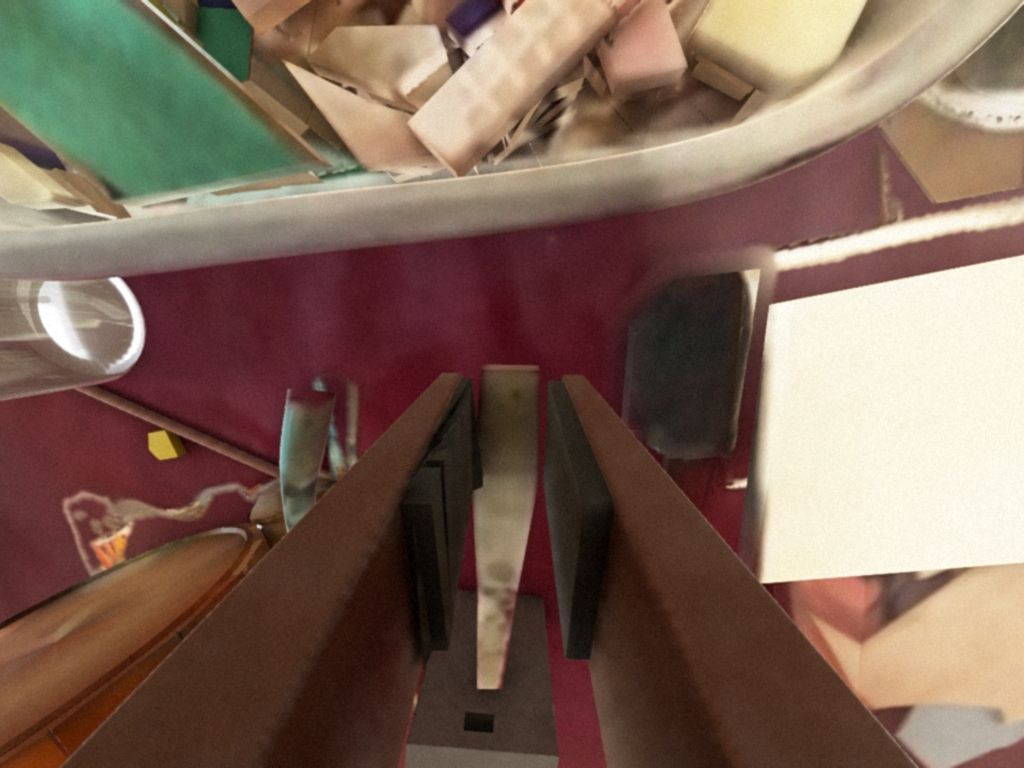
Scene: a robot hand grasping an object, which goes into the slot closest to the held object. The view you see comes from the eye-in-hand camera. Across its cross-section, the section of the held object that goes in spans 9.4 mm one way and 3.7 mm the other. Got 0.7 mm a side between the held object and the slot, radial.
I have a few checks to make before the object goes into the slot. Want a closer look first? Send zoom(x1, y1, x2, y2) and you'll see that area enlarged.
zoom(370, 558, 580, 768)
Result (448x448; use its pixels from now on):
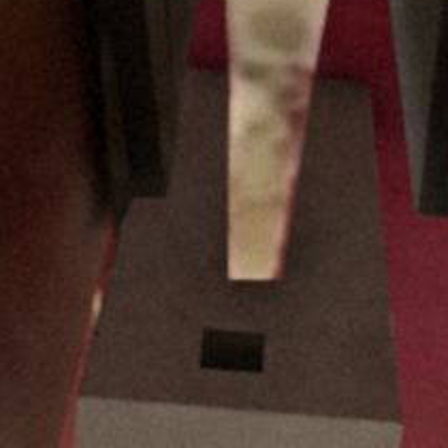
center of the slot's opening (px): (232, 350)
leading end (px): (255, 264)
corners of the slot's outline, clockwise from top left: (202, 328), (266, 333), (264, 373), (197, 368)
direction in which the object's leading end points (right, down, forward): [-0.06, 0.94, 0.35]
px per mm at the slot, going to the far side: 8.0
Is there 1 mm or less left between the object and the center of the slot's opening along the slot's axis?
no
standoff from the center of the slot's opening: 14.4 mm
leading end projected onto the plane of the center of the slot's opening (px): (249, 329)
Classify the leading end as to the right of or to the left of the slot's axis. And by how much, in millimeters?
right, 2.5 mm
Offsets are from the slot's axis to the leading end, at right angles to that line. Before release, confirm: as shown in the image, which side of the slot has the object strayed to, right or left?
Right
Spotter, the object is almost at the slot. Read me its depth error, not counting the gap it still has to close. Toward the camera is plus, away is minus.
-2.8 mm
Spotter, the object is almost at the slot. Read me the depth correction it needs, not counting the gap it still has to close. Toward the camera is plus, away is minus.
+2.8 mm
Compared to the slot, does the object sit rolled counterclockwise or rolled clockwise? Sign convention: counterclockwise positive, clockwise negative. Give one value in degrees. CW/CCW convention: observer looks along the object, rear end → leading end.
2
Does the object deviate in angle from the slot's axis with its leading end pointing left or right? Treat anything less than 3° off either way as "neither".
neither
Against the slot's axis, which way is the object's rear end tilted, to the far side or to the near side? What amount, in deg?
near side, 8°
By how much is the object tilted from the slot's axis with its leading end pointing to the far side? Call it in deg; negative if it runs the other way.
8
